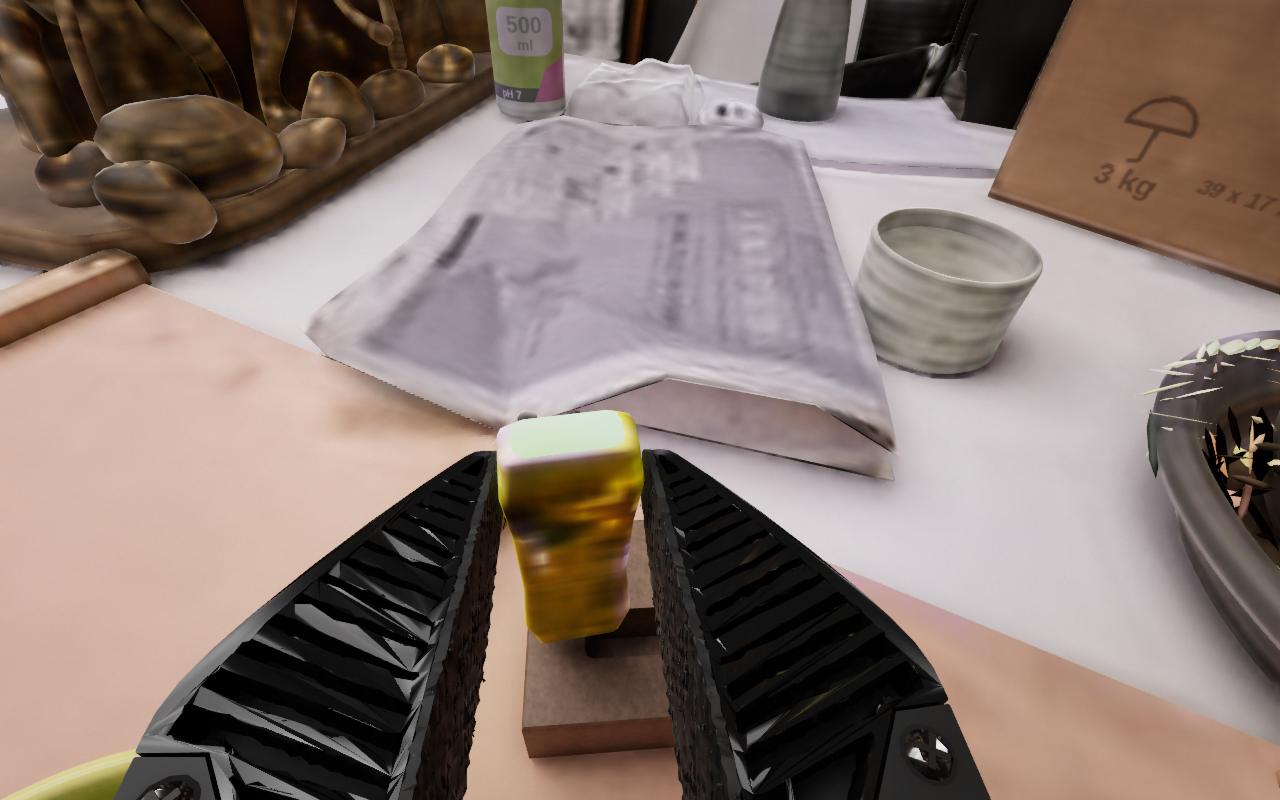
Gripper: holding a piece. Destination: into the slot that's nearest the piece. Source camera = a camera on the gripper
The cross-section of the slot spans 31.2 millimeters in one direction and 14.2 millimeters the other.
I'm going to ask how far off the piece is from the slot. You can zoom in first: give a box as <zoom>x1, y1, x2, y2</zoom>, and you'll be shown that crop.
<zoom>350, 310, 740, 700</zoom>
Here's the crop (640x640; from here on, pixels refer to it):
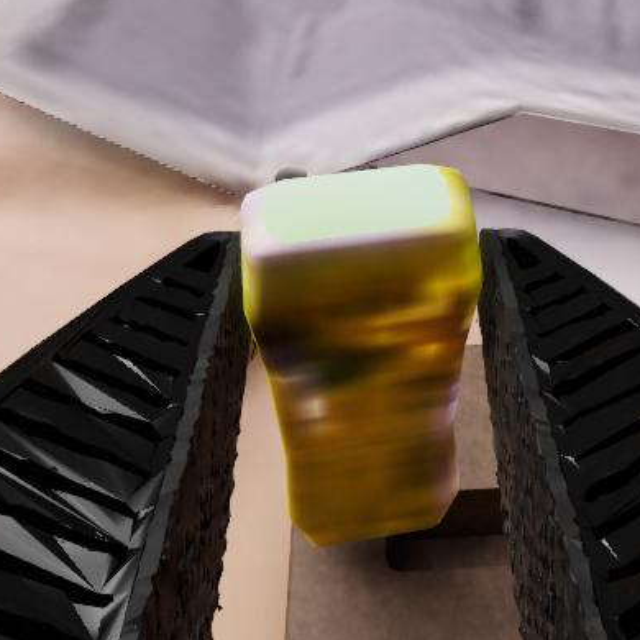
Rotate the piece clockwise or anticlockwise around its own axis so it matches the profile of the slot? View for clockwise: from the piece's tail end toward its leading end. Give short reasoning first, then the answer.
Across its leading end, its midline runs from (307, 524) to (439, 501)
Matched to the slot, that would run from (307, 516) to (439, 509)
So it's rolled about 7° anticlockwise
=> Clockwise
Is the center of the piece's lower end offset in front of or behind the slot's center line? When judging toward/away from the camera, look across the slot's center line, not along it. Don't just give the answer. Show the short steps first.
Leading end at (374, 513), slot at (473, 527)
Gap along the axis ≈ 7.8 mm
Pushed straight in, it lands at (375, 533)
Its miss has a component of 7.2 px toward the viewer
Scale that way ≈ 5.56 px/mm
Offset = 7.2 / 5.56 = 1.3 mm
=> In front
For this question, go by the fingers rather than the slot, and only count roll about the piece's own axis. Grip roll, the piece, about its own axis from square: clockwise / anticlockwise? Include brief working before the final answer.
Across its leading end, its midline runs from (307, 524) to (439, 501)
Square in the fingers, that would run from (307, 516) to (439, 509)
So it's rolled about 7° anticlockwise
=> Anticlockwise
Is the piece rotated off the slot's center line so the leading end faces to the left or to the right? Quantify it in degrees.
1° left
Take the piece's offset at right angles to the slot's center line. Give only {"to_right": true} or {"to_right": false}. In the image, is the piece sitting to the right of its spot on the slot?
{"to_right": false}
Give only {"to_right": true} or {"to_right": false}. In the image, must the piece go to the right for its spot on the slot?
{"to_right": true}
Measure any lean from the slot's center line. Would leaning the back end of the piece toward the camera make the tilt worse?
Yes
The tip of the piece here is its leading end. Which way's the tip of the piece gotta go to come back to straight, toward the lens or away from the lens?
Toward
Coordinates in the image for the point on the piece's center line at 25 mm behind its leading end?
(371, 465)
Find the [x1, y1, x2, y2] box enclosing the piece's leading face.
[305, 476, 443, 552]
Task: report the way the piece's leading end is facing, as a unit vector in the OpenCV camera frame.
[-0.07, 0.59, 0.80]
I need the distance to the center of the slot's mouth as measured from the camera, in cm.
18.0 cm
